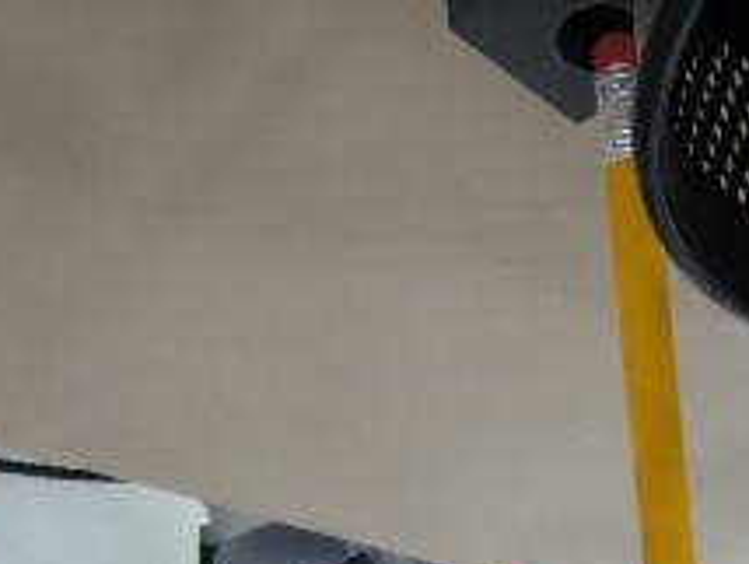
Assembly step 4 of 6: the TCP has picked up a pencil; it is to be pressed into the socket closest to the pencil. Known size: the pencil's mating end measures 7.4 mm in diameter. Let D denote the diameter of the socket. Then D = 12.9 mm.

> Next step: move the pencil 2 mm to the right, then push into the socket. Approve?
Not yet. That move goes the wrong way. Swing the pencil's tail end 4° toward the viewer, pivoting on its leading end. Shift the pencil 2 mm to the left. Then slide it straight in.
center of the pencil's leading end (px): (617, 45)
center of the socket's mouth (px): (601, 40)
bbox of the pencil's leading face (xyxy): [593, 29, 641, 61]
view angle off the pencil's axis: 58°
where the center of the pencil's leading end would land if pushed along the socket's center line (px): (616, 34)
